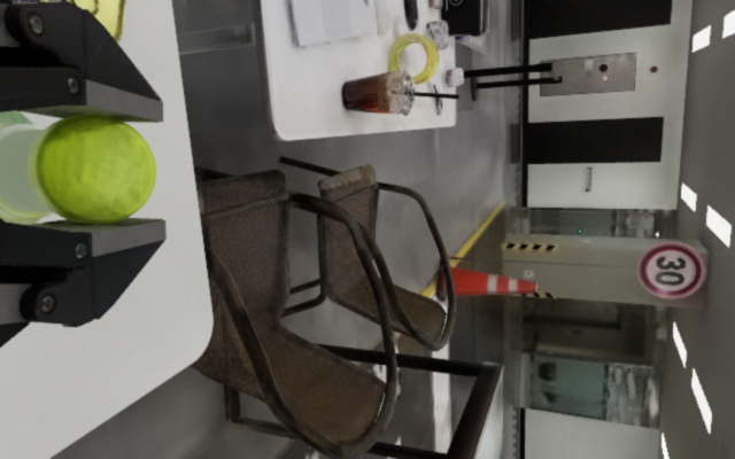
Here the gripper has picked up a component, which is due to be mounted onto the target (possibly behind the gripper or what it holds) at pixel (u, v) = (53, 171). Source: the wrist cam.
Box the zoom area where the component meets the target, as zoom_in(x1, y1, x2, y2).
zoom_in(0, 70, 220, 290)
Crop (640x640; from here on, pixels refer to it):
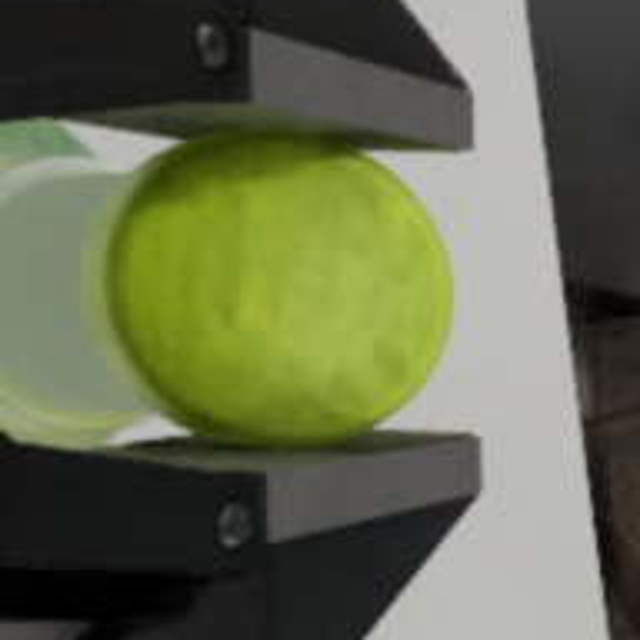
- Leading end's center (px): [263, 291]
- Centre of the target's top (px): [155, 293]
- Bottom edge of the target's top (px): [167, 414]
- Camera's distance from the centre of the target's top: 18.8 cm
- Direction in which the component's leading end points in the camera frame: [-0.67, -0.07, 0.74]
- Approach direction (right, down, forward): [-0.92, -0.03, 0.38]
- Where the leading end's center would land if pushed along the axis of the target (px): [113, 293]
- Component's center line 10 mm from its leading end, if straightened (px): [338, 289]
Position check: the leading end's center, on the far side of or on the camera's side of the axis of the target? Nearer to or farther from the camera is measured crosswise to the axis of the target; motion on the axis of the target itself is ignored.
Camera's side
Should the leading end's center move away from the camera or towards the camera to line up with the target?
Away
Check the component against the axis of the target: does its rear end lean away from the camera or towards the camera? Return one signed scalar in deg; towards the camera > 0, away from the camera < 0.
25
